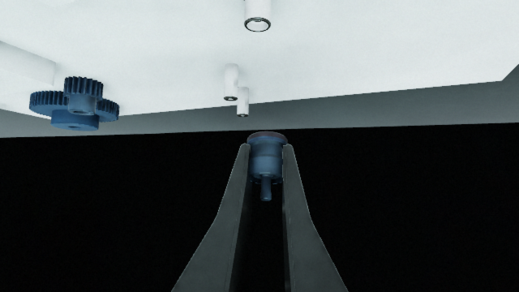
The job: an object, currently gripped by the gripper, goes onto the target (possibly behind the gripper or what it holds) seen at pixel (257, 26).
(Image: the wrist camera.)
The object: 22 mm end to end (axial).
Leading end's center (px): [267, 139]
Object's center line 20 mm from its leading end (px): [265, 194]
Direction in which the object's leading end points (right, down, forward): [0.03, -0.92, 0.39]
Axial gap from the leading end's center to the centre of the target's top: 32.9 mm
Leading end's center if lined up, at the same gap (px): [255, 130]
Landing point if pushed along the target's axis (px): [268, 50]
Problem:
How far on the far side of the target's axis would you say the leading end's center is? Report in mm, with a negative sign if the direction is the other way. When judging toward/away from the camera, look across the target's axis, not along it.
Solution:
17.9
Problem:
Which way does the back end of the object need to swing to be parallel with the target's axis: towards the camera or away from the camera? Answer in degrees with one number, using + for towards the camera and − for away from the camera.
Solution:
-16
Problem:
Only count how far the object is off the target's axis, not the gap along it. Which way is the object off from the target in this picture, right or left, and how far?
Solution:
Right, 3.9 mm
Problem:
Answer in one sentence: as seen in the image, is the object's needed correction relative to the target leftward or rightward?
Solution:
Its needed correction is leftward.
